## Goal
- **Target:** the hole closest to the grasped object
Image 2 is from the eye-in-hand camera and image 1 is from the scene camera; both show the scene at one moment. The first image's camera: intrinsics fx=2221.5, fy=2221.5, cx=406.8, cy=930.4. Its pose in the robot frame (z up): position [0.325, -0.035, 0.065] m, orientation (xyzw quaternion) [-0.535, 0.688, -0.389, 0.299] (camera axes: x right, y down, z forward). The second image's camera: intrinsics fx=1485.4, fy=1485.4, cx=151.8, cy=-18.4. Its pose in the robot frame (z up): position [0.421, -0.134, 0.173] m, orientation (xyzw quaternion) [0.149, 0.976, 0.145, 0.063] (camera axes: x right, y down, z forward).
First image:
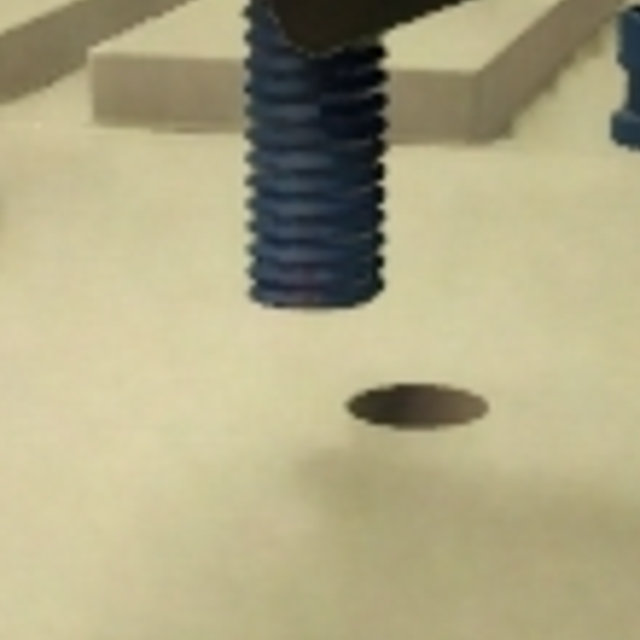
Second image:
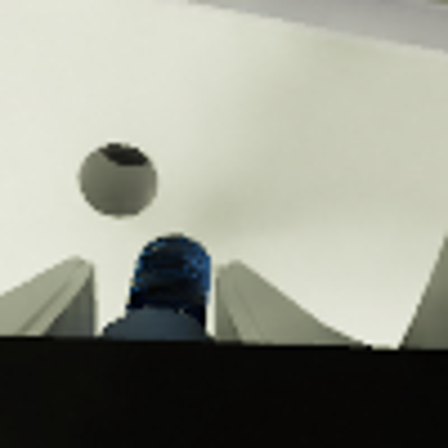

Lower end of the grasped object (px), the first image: (316,294)
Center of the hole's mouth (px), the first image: (417,404)
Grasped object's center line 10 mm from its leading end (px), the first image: (315,117)
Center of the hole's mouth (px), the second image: (118,181)
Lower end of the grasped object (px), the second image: (174,266)
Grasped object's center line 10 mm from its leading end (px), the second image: (166,312)
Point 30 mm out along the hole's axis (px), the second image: (85,318)
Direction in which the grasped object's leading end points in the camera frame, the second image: [0.10, -0.29, 0.95]
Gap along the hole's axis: 8.7 mm
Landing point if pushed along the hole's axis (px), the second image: (179,228)
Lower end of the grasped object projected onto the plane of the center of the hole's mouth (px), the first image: (318,437)

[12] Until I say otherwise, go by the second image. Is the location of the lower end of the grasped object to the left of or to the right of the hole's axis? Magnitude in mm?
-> 7.8 mm right

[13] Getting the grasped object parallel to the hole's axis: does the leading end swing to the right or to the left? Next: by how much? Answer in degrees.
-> 1° left

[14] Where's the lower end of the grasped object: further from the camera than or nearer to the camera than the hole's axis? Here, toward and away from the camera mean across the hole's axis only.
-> Further

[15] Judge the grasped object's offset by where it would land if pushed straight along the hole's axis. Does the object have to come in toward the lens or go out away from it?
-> in

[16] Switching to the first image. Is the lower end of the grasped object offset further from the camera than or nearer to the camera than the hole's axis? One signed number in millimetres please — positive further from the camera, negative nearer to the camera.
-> -6.5
